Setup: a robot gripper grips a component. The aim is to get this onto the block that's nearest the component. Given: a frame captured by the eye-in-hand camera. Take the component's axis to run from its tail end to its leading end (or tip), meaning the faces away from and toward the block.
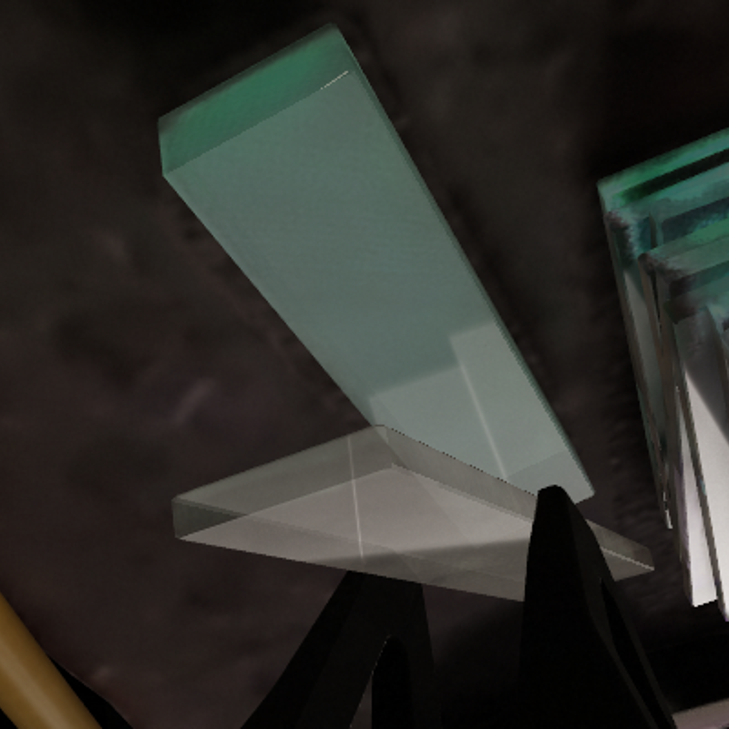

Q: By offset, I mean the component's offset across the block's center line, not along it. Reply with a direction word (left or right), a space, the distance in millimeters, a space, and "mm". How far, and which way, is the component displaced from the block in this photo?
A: left 1.0 mm
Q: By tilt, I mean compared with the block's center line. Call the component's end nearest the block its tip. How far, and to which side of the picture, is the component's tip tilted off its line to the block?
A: 6.7° to the right
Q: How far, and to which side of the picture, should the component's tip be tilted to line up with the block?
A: 6.7° to the left
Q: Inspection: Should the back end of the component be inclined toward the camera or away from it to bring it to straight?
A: The back end should be inclined 19.8° toward the camera.
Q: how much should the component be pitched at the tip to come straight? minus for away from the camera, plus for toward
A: -19.8°
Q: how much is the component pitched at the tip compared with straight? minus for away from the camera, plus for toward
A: +19.8°
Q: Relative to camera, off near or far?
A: Far
